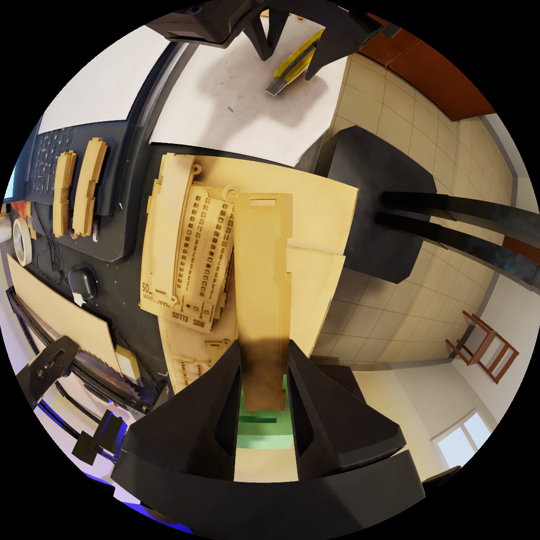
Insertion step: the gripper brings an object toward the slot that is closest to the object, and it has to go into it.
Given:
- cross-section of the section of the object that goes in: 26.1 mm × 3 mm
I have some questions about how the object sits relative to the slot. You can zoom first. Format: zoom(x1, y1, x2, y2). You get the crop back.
zoom(210, 280, 390, 460)
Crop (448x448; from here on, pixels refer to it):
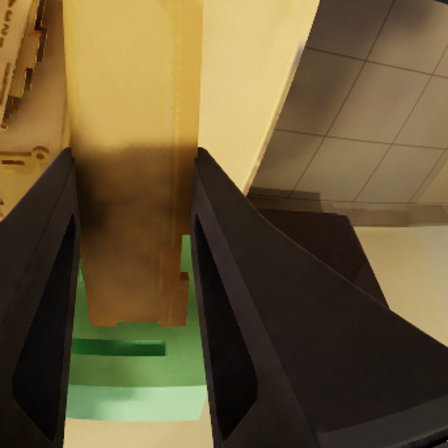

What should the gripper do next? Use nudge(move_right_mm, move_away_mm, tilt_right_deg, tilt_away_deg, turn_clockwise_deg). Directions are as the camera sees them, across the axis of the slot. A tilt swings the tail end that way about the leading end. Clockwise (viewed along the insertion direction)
nudge(-5.8, 1.1, -1, -10, 0)

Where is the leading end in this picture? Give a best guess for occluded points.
[137, 323]

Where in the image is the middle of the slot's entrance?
[119, 348]

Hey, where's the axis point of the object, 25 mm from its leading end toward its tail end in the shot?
[136, 263]

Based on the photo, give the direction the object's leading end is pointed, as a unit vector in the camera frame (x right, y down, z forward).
[0.00, 0.98, 0.18]

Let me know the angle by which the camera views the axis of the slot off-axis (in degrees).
24

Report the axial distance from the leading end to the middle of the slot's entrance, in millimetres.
19.3

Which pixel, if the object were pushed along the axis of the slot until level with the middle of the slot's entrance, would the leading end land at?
[138, 349]
